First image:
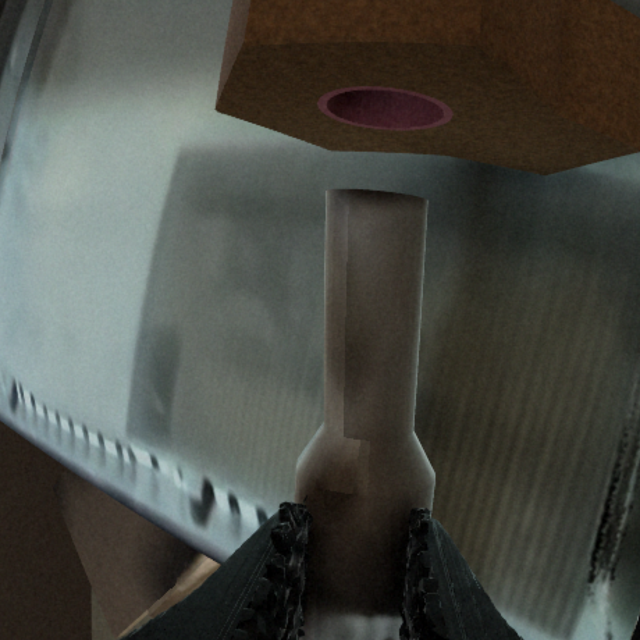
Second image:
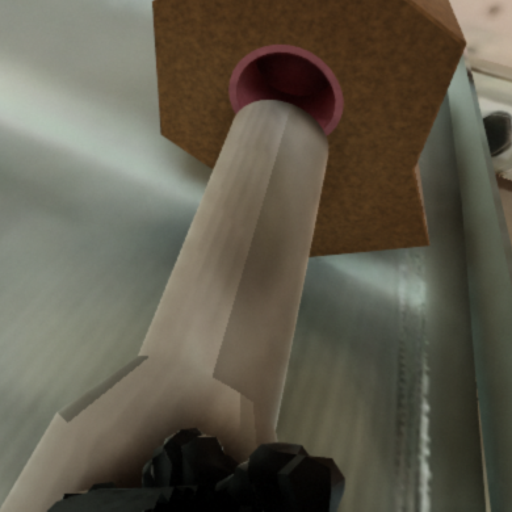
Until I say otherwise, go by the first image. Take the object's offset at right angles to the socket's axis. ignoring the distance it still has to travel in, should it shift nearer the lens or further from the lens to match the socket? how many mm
further from the lens, 2.0 mm
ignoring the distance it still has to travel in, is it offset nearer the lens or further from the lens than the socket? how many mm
nearer the lens, 2.0 mm
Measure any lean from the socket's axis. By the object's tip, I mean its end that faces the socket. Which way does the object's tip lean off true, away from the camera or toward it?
Toward
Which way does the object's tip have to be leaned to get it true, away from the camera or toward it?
Away
